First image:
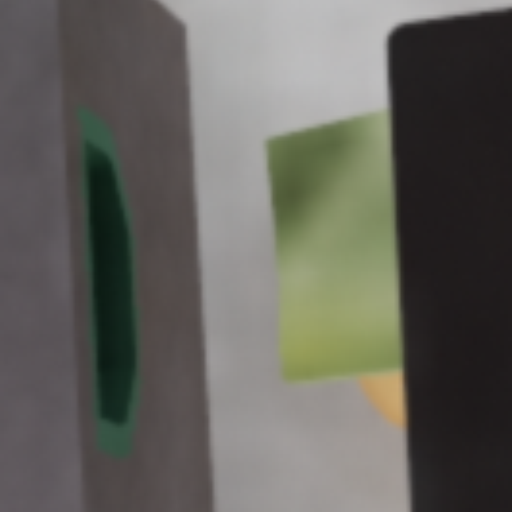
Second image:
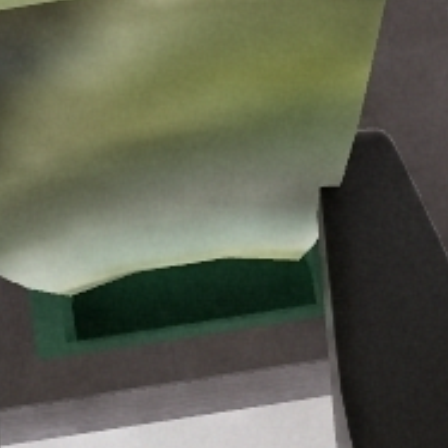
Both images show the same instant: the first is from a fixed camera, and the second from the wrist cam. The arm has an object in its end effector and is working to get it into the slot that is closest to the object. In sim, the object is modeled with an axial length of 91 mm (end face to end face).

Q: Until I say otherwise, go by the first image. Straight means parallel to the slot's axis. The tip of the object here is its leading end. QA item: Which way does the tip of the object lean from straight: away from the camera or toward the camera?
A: The tip leans 1.9° away from the camera.
